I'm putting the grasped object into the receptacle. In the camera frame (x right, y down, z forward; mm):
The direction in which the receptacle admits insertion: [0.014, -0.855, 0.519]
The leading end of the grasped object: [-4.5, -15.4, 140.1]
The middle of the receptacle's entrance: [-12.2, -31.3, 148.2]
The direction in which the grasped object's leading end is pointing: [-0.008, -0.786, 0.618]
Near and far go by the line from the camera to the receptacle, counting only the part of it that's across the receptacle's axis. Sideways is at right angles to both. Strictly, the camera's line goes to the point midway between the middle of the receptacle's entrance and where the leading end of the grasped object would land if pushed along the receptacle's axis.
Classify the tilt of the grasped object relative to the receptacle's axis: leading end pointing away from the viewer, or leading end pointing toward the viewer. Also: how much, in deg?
7° away

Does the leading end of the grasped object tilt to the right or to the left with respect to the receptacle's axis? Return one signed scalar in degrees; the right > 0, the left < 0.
-1

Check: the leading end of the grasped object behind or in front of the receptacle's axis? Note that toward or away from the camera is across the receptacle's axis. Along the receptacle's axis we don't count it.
behind

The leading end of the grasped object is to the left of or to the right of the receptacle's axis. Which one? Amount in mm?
8.0 mm right
